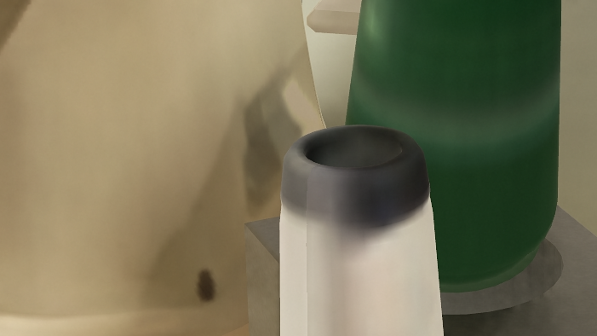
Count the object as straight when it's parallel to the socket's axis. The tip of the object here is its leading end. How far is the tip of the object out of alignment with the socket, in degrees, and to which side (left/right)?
3.4 degrees, left

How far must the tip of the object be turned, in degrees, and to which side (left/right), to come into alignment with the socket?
3.4 degrees, right

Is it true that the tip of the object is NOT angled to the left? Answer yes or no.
no

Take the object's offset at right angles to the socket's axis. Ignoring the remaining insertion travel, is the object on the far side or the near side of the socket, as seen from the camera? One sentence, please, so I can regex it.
It is on the far side.

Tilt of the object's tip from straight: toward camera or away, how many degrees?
Away, 14.5°

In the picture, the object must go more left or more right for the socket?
More right

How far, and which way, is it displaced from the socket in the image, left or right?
1.5 mm left
